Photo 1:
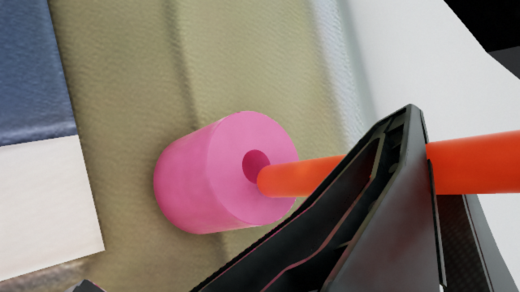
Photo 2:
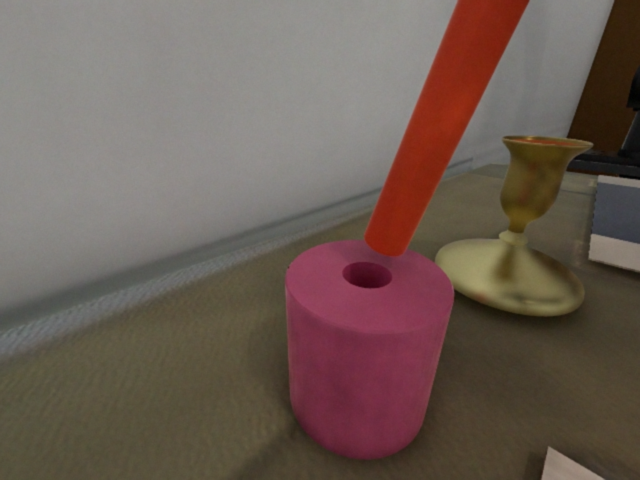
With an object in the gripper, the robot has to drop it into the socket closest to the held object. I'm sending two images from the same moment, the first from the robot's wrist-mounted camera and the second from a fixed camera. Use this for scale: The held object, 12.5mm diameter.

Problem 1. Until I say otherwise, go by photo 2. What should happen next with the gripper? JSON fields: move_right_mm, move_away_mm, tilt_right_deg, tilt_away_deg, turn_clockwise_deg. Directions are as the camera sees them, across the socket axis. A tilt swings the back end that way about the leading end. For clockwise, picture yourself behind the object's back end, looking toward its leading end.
{"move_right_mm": -3.7, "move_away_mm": -5.9, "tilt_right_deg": -15, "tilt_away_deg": 4, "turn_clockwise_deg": 0}
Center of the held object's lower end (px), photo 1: (270, 181)
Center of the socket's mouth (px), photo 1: (256, 166)
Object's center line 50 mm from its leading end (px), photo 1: (337, 175)
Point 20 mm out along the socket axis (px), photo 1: (288, 157)
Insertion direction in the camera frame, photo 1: [-0.58, 0.20, 0.79]
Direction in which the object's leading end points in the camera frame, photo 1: [-0.38, 0.09, 0.92]
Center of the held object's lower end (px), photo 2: (383, 244)
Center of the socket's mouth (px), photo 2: (367, 274)
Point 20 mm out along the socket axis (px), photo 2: (373, 207)
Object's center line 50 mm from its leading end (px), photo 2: (471, 45)
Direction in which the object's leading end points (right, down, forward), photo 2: [-0.25, 0.81, 0.53]
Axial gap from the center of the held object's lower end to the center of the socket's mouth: 7 mm
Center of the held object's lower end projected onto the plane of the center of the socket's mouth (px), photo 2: (380, 265)
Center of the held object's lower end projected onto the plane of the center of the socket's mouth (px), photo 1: (260, 183)
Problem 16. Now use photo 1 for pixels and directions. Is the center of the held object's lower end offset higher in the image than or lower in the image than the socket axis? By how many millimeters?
Lower, 7 mm
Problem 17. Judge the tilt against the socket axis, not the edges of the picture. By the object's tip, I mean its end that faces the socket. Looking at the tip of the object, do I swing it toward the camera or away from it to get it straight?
Toward
